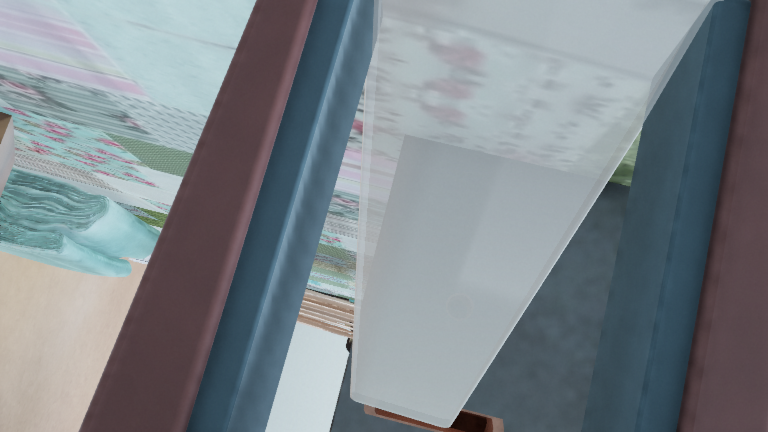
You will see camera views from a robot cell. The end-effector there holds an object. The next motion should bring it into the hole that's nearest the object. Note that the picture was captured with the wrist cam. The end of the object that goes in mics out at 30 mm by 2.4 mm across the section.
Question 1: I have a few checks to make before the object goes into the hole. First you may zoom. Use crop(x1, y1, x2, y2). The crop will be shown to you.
crop(260, 152, 540, 432)
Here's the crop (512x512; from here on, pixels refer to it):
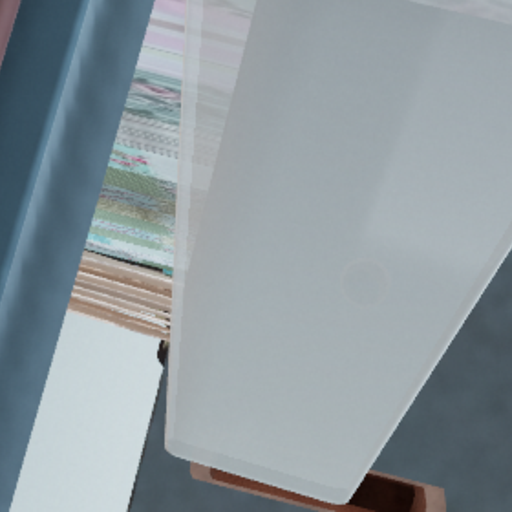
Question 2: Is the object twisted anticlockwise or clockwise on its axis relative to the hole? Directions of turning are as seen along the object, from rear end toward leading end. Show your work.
Across its leading end, its midline runs from [168, 447] to [344, 500]
Matched to the hole, that would run from [167, 450] to [344, 497]
So it's rolled about 2° clockwise
Answer: clockwise
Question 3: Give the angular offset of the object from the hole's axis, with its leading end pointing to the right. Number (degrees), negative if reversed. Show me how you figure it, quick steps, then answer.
Leading end at [255, 474]
50 mm back along its center line: [284, 383]
If it were straight, that would be at [246, 500]
The difference has a component of 38.3 px to the right
At about 8.01 px/mm, that's 38.3 / 8.01 = 4.8 mm
Its rear end leans asin(4.8 / 50) = 6° that way, so its leading end points to the left
Answer: -6
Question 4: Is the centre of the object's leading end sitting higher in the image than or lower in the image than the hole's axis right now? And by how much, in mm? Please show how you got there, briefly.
Leading end at [255, 474], hole at [318, 483]
Gap along the axis ≈ 3.1 mm
Pushed straight in, it lands at [256, 472]
Its miss has a component of 10.6 px toward the top of the picture
Scale that way ≈ 6.49 px/mm
Offset = 10.6 / 6.49 = 1.6 mm
Answer: higher, 1.6 mm
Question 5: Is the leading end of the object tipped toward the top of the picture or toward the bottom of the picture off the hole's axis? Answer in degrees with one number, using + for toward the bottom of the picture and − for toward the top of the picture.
17
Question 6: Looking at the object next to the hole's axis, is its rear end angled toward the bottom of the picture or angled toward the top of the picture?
up
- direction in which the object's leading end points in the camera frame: [-0.05, 0.44, 0.89]
